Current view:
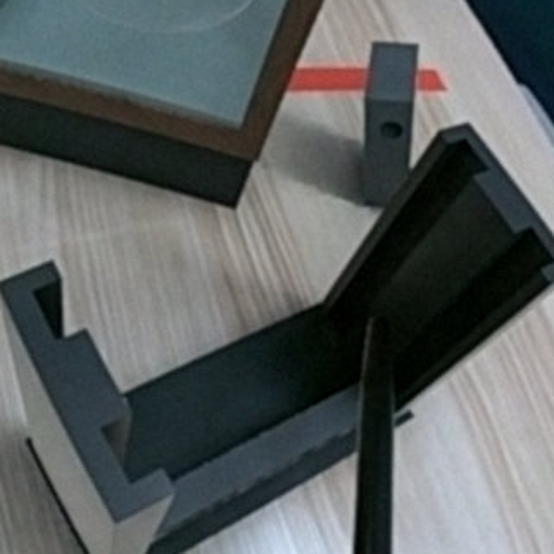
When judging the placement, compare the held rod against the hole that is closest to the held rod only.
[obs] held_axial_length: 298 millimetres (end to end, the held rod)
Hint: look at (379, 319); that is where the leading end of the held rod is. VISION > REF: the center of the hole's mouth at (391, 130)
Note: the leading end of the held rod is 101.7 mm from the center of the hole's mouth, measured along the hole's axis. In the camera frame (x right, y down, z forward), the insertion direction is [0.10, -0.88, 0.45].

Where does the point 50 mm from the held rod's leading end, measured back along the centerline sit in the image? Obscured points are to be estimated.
(376, 435)
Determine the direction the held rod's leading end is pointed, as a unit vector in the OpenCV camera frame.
[0.04, -0.76, 0.65]
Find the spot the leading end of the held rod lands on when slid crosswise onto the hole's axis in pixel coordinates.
(369, 326)
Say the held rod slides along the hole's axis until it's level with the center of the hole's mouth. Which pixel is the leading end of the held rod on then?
(399, 121)
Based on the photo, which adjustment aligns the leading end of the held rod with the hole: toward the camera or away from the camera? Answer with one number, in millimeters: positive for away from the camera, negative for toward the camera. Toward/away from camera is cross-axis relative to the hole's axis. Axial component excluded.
6.1
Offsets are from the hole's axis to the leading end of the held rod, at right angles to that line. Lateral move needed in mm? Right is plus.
-3.3 mm
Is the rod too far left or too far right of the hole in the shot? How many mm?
Right, 3.3 mm
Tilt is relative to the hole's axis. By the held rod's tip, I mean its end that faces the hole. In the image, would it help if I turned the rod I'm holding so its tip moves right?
Yes
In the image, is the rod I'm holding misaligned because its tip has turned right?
No
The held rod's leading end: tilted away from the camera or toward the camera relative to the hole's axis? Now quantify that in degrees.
away, 14°
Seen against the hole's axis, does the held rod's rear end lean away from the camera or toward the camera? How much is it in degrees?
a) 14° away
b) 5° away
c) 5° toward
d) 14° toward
d
